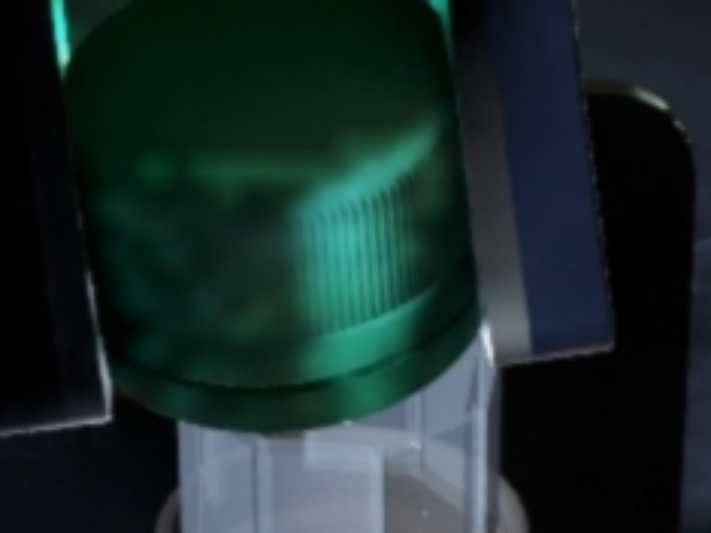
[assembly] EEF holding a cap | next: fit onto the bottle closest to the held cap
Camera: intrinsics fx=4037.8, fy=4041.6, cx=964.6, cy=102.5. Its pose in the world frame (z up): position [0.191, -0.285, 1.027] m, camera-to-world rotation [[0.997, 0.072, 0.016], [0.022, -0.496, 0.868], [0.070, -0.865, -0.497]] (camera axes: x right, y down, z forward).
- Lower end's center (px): [290, 301]
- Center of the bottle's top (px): [338, 367]
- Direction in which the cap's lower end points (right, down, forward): [0.00, 0.80, 0.61]
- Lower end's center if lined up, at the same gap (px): [338, 292]
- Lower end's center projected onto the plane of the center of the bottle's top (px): [291, 376]
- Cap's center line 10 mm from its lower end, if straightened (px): [287, 163]
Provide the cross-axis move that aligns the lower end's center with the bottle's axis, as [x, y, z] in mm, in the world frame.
[2.8, 1.4, 0.0]
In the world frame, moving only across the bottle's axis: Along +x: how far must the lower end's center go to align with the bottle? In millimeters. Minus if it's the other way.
3
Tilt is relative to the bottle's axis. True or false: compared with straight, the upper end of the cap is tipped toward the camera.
True
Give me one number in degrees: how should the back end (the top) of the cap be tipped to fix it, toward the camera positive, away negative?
-7°
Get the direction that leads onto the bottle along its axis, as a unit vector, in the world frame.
[0.00, 0.00, -1.00]
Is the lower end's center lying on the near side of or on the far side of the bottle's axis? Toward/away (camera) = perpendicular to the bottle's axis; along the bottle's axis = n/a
Near side
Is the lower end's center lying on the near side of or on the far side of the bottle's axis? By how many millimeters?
1 mm to the near side
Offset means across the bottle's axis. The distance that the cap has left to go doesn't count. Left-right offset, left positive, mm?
3 mm
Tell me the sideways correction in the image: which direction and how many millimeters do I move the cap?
Right, 3 mm
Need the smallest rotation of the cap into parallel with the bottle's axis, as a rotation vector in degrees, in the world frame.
[-7, 4, 0]
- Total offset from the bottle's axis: 3 mm
